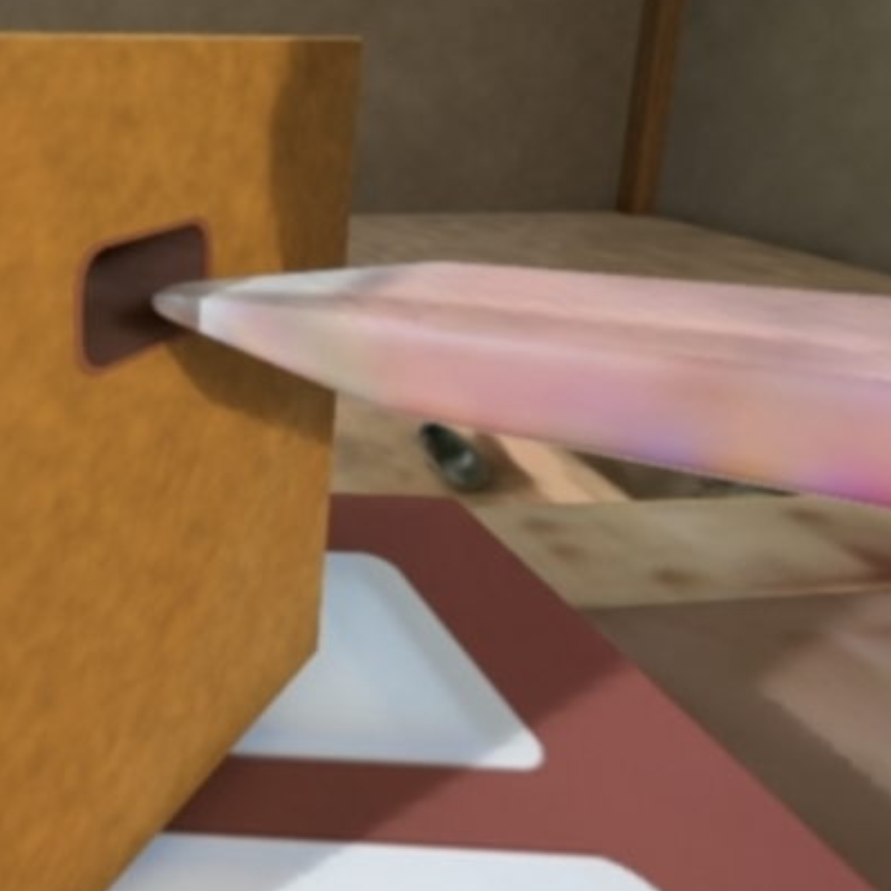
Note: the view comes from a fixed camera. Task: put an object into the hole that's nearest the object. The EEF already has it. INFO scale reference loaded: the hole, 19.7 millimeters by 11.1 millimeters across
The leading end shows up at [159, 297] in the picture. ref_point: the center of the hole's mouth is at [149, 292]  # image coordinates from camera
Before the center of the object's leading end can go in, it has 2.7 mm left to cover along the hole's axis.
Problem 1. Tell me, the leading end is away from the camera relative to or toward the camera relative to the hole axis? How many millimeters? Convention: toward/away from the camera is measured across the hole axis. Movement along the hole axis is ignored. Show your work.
Leading end at [159, 297], hole at [149, 292]
Gap along the axis ≈ 2.7 mm
Pushed straight in, it lands at [135, 292]
Its miss has a component of 14.0 px toward the camera
Scale that way ≈ 6.08 px/mm
Offset = 14.0 / 6.08 = 2.3 mm
So: Toward, 2.3 mm
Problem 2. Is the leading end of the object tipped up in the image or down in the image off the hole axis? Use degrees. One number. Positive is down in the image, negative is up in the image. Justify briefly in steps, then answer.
Leading end at [159, 297]
30 mm back along its center line: [545, 348]
If it were straight, that would be at [536, 387]
The difference has a component of 40.4 px up in the image
At about 15.0 px/mm, that's 40.4 / 15.0 = 2.7 mm
Its back end leans asin(2.7 / 30) = 5° that way, so its leading end points down in the image
So: 5
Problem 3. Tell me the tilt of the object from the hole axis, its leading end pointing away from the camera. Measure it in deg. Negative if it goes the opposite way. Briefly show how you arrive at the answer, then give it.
If it were straight, the object would be seen about 57° from end-on
It's seen about 60° from end-on
Its back end leans 60 - 57 = 3° away from the camera, so its leading end points toward the camera
So: -3
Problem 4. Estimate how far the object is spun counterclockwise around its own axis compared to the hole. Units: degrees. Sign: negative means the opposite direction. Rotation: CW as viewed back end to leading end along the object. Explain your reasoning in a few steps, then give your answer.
Across its leading end, its midline runs from [159, 285] to [160, 309]
Matched to the hole, that would run from [159, 285] to [160, 310]
So it's rolled about 2° counterclockwise
So: 2
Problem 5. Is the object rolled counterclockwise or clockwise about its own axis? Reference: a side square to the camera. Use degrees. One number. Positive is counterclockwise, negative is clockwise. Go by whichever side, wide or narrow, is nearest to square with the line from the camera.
19
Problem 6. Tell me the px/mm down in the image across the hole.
10.6
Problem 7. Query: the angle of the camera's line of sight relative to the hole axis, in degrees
56°
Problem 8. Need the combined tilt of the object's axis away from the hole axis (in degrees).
6°
